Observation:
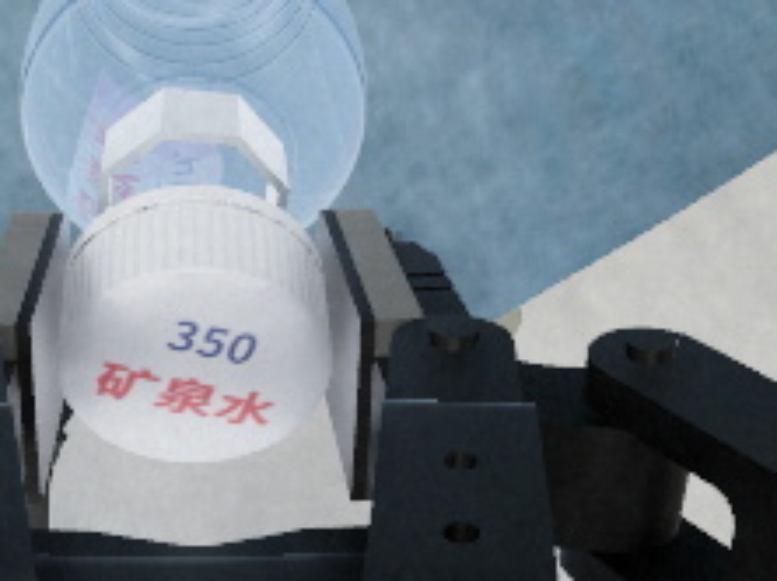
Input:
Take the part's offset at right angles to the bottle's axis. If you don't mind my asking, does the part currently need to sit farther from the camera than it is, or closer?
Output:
closer
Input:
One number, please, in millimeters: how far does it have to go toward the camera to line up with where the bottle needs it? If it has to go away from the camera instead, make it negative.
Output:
+2 mm
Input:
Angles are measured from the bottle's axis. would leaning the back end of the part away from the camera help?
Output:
no
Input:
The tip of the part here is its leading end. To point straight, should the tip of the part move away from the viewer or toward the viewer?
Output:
away
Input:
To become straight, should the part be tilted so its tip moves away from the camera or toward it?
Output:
It should be tilted so its tip moves away from the camera.
